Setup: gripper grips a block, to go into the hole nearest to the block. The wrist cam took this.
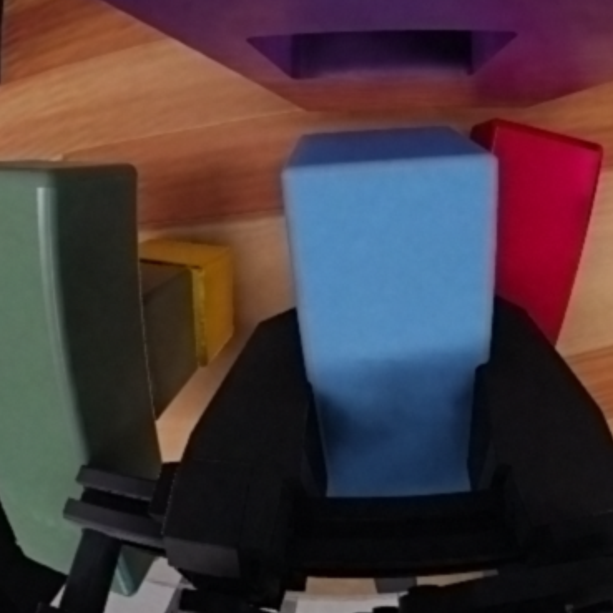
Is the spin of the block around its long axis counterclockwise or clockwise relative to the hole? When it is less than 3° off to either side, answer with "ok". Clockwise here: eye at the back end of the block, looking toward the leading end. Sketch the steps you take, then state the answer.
Across its leading end, its midline runs from (289, 147) to (471, 135)
Matched to the hole, that would run from (290, 146) to (473, 137)
So it's rolled about 5° clockwise
Answer: clockwise
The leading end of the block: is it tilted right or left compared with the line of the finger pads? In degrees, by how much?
0°
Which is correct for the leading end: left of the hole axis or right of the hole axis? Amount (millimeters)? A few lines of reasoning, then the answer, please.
Leading end at (381, 141), hole at (381, 58)
Gap along the axis ≈ 11.0 mm
Pushed straight in, it lands at (380, 72)
Its miss has a component of 1.6 px left
Scale that way ≈ 6.81 px/mm
Offset = 1.6 / 6.81 = 0.2 mm
Answer: left, 0.2 mm
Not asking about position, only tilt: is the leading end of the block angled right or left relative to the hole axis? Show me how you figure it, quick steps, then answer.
Leading end at (381, 141)
50 mm back along its center line: (393, 394)
If it were straight, that would be at (387, 425)
The difference has a component of 7.7 px right
At about 5.33 px/mm, that's 7.7 / 5.33 = 1.4 mm
Its back end leans asin(1.4 / 50) = 2° that way, so its leading end points left
Answer: left
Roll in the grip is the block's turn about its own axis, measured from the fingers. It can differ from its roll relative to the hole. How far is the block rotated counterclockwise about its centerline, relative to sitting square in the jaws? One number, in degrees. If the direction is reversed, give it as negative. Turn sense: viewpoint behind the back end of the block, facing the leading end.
-5
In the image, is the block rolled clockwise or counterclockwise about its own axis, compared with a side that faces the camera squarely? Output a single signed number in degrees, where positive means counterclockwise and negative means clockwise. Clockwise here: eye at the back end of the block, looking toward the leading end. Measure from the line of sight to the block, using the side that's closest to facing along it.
-4
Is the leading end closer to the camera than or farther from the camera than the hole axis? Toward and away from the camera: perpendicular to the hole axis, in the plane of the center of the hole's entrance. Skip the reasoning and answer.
farther
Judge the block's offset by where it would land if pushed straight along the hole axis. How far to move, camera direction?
10.8 mm toward the camera.
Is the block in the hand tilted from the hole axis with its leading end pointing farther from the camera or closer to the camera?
closer
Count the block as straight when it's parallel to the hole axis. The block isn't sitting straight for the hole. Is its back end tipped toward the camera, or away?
Away
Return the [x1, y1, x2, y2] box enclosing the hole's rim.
[241, 31, 521, 79]
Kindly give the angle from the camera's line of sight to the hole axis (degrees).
78°
